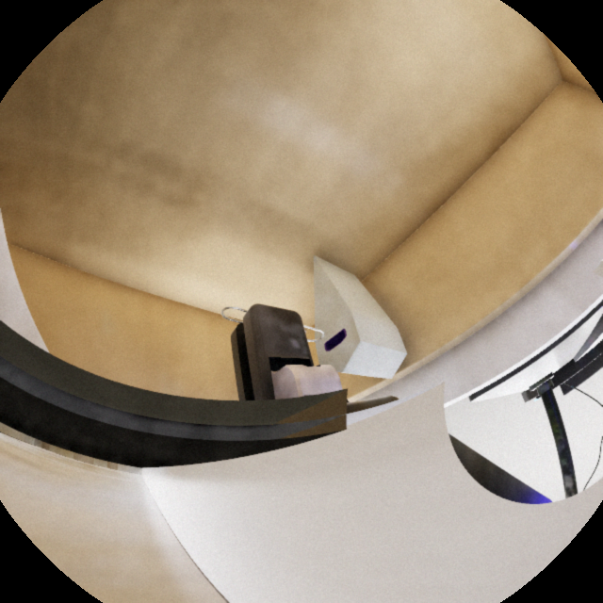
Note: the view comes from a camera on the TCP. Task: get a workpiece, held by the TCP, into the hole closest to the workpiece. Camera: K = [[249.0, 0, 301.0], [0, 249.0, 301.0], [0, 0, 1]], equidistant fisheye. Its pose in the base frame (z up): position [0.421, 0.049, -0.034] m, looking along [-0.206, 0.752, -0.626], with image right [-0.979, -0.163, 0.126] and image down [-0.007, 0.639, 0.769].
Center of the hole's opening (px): (335, 341)
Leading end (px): (322, 338)
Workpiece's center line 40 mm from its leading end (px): (240, 313)
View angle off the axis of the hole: 49°
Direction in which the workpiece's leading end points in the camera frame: [0.81, 0.30, 0.51]
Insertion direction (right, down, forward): [0.81, 0.29, 0.51]
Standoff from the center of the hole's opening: 11.9 mm
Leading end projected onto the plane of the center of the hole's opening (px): (341, 343)
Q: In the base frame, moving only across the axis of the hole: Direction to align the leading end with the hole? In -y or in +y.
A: +y
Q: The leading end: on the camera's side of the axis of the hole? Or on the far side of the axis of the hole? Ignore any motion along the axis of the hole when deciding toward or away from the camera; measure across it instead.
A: Camera's side
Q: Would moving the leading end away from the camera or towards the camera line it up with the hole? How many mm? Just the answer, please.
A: Away, 4.5 mm
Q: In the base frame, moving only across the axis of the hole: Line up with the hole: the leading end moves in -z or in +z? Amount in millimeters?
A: -z, 3.0 mm
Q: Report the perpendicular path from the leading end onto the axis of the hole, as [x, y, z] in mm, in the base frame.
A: [1.5, 3.0, -3.0]
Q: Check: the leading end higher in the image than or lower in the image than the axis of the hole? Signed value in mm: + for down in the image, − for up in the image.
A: 0.3
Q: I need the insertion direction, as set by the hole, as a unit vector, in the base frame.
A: [-0.90, 0.44, 0.00]
